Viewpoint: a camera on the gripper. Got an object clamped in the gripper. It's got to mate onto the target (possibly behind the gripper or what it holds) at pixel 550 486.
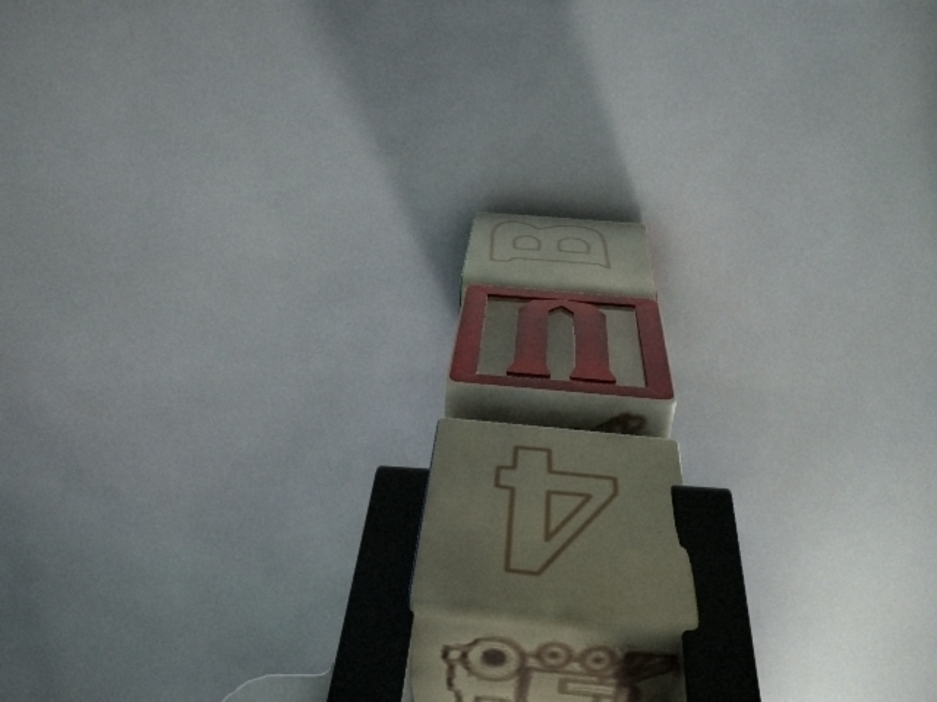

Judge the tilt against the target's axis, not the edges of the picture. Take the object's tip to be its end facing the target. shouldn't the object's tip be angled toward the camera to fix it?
no
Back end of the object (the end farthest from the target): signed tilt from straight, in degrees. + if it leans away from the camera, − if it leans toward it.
9°
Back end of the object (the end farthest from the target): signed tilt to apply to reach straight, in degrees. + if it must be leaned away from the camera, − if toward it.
-9°
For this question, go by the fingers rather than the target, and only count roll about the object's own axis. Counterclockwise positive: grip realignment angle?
+2°
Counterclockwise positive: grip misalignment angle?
-2°
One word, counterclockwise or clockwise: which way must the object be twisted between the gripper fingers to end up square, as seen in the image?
counterclockwise
